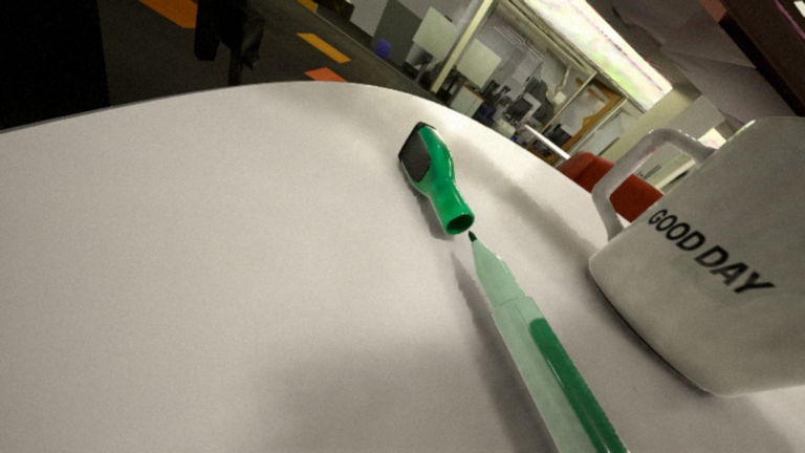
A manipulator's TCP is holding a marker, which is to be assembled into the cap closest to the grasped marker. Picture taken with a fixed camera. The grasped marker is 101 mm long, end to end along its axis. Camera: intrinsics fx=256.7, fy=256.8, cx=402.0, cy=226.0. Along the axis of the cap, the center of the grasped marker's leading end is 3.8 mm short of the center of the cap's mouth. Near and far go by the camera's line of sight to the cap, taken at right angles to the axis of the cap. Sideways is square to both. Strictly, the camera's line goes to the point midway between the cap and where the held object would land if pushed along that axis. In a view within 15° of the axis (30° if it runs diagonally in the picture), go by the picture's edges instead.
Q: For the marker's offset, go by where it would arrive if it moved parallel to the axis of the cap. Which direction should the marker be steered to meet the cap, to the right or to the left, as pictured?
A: It should be steered to the left.
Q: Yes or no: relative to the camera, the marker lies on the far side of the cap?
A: No
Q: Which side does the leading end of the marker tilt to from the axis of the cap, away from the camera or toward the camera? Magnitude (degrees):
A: 1 degree away
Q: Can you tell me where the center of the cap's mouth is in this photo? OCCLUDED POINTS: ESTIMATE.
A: (459, 224)
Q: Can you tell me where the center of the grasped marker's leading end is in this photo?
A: (468, 229)
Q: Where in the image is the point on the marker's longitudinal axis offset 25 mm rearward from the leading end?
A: (511, 307)
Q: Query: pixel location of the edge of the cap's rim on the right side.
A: (472, 217)
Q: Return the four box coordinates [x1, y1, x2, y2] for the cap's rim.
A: [446, 214, 472, 233]
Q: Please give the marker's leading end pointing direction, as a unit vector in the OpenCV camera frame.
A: [-0.25, -0.73, 0.63]
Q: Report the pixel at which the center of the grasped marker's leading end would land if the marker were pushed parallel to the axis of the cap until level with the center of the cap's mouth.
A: (463, 220)
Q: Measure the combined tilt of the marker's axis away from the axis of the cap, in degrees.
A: 1
